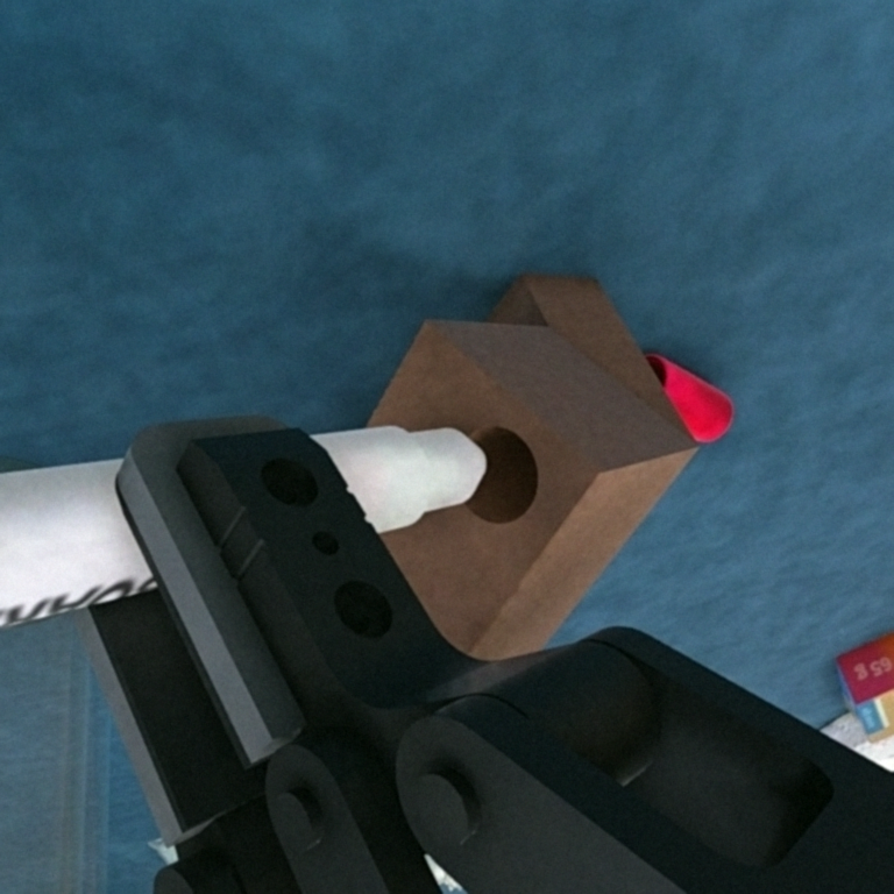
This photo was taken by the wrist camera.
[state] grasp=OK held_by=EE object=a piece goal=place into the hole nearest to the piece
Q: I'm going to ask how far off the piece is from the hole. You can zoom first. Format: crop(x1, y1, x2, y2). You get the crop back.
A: crop(320, 330, 570, 580)
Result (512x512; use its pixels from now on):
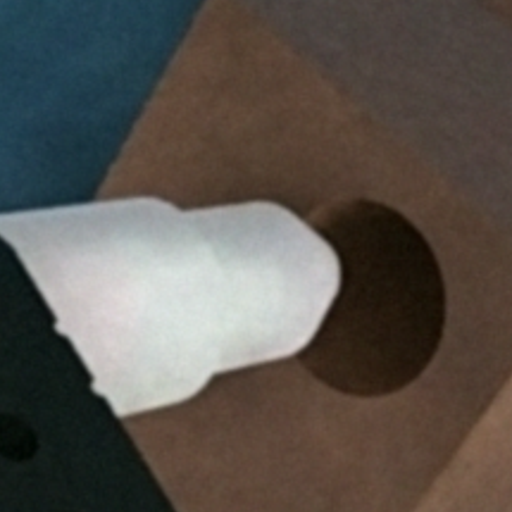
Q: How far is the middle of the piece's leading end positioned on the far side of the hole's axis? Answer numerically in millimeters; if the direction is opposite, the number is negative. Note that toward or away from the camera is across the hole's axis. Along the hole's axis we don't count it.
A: +3
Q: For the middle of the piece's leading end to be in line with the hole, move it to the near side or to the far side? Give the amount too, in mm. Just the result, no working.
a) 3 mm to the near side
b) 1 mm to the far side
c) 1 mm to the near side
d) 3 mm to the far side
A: a
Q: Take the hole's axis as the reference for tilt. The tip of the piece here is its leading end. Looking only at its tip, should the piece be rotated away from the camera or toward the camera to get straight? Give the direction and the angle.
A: Away from the camera, 8°
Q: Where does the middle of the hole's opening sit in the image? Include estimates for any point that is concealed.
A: (358, 297)
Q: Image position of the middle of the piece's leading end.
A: (312, 271)
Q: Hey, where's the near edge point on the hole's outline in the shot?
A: (444, 281)
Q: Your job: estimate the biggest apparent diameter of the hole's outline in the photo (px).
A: 201 px
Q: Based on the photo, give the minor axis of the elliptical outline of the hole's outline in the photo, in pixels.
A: 167 px
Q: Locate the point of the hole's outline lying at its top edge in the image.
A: (338, 199)
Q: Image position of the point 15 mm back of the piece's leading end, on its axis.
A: (189, 294)
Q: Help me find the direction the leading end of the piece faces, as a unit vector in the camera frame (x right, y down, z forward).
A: [0.67, -0.11, 0.73]
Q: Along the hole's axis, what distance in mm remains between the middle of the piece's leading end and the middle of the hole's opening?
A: 2 mm
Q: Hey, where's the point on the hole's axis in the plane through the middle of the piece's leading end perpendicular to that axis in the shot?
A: (345, 300)
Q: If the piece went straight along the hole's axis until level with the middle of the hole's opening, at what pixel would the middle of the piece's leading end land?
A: (325, 268)
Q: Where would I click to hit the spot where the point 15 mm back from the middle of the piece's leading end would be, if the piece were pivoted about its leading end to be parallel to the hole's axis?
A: (207, 290)
